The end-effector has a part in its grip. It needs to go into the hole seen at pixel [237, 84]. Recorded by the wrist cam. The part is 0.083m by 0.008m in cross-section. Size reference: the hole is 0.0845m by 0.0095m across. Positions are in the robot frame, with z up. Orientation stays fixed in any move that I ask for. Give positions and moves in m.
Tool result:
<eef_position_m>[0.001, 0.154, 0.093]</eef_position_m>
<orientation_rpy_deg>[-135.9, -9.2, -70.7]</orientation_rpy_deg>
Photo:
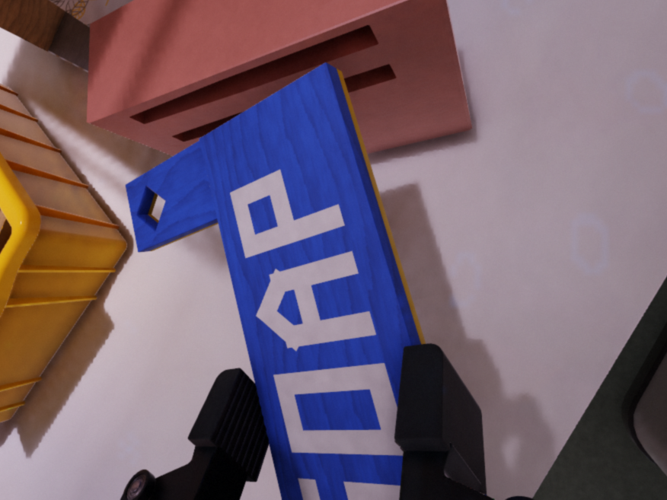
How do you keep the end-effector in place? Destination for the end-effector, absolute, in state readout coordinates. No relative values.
[0.001, 0.154, 0.093]
